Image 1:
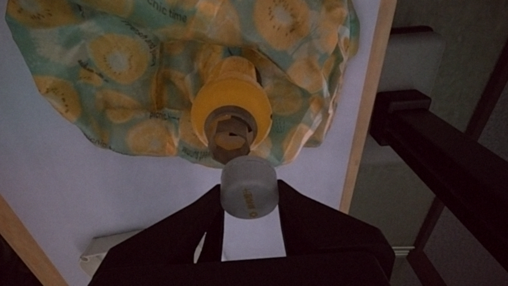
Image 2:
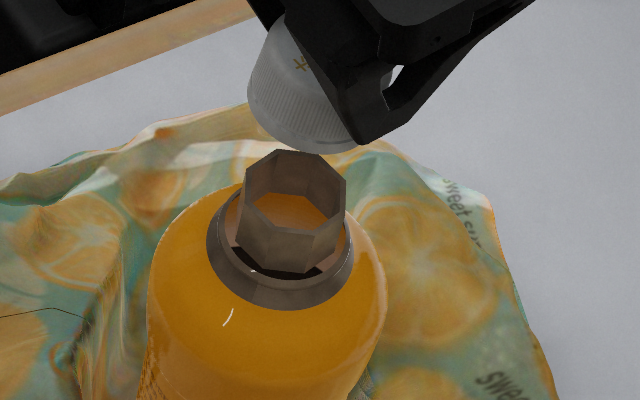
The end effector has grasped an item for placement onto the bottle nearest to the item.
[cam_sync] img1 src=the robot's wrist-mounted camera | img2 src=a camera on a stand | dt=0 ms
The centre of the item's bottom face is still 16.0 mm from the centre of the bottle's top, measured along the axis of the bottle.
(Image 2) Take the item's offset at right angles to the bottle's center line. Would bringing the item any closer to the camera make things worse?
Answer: No
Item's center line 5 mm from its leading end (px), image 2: [316, 90]
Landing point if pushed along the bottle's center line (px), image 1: [248, 159]
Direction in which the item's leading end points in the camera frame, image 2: [-0.25, 0.63, 0.74]
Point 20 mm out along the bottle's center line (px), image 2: [309, 141]
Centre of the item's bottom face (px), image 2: [311, 104]
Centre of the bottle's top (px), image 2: [295, 191]
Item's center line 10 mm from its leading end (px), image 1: [249, 189]
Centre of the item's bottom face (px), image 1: [248, 175]
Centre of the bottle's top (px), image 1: [229, 148]
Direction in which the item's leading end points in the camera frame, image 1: [-0.06, -0.62, 0.78]
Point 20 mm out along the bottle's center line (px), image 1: [227, 169]
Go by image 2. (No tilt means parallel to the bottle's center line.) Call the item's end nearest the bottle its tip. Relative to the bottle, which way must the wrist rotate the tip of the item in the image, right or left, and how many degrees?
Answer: Right, 4 degrees
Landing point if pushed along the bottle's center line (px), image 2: [300, 144]
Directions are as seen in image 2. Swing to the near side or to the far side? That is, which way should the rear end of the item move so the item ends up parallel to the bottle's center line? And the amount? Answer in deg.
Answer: 6 degrees to the near side
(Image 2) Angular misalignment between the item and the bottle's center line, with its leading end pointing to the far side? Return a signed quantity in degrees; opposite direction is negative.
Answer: -6
